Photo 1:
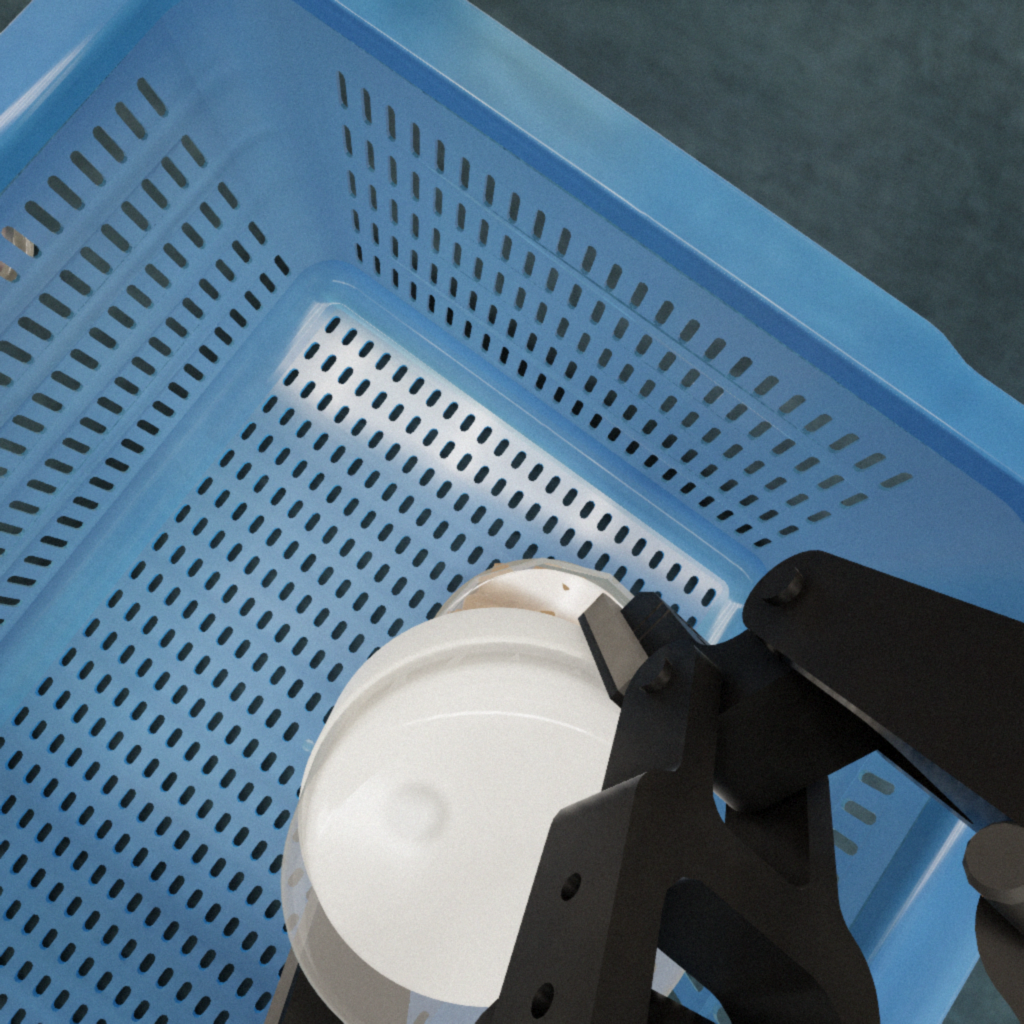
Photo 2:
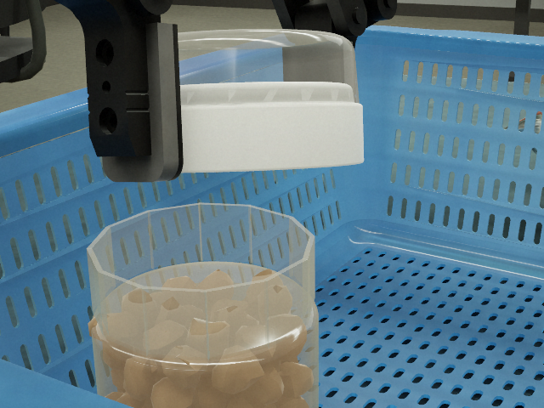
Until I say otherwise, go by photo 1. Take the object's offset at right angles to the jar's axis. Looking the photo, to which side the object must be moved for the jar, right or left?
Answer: Right

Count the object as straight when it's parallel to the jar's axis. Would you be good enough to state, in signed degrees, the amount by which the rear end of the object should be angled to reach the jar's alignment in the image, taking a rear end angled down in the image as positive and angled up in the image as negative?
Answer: -16°

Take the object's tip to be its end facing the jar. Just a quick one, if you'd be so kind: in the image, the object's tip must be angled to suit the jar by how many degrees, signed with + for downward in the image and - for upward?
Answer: +16°

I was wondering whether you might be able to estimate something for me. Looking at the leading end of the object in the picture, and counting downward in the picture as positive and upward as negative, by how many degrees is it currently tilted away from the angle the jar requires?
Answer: -16°

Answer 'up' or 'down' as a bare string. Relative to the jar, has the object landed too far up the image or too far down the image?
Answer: down
